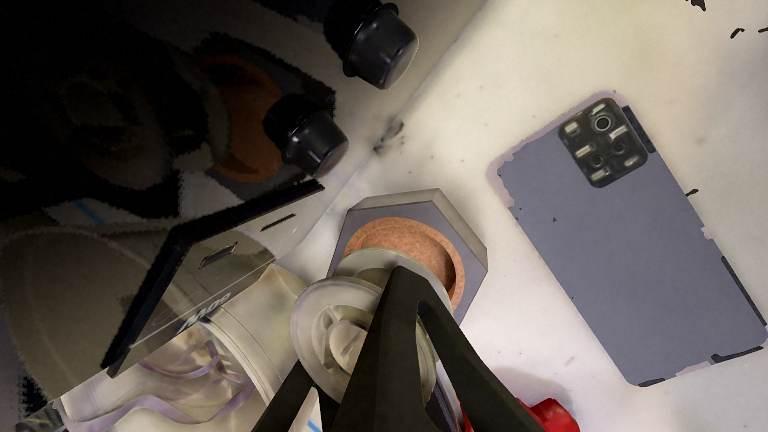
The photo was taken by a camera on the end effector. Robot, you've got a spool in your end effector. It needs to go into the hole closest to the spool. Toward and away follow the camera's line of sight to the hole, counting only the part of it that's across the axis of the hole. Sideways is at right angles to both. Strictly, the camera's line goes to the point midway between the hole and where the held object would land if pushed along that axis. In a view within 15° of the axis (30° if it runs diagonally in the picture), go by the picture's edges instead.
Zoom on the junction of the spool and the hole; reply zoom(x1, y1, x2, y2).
zoom(290, 160, 540, 410)
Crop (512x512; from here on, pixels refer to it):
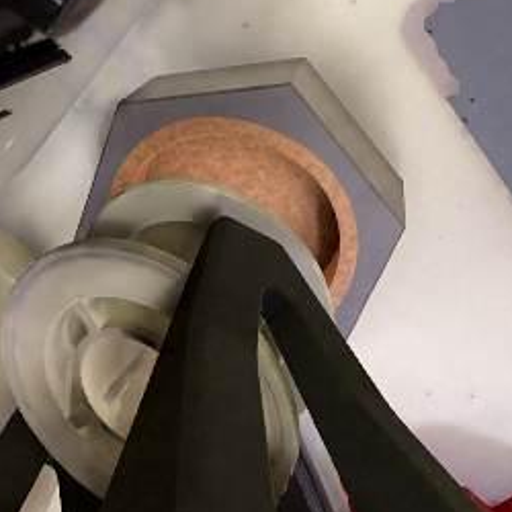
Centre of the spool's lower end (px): x=200, y=304
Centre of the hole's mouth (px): x=226, y=237
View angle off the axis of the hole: 28.4 degrees
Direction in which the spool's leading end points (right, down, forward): [0.42, -0.25, 0.87]
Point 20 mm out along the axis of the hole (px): x=208, y=273
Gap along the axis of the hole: 38.6 mm
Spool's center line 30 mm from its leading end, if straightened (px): x=157, y=395
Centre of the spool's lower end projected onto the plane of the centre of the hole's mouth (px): x=236, y=228
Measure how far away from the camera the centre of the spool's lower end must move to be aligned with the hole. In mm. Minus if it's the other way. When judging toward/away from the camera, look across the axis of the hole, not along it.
3.7
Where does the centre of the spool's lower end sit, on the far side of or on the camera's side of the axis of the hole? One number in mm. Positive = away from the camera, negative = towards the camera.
-3.7
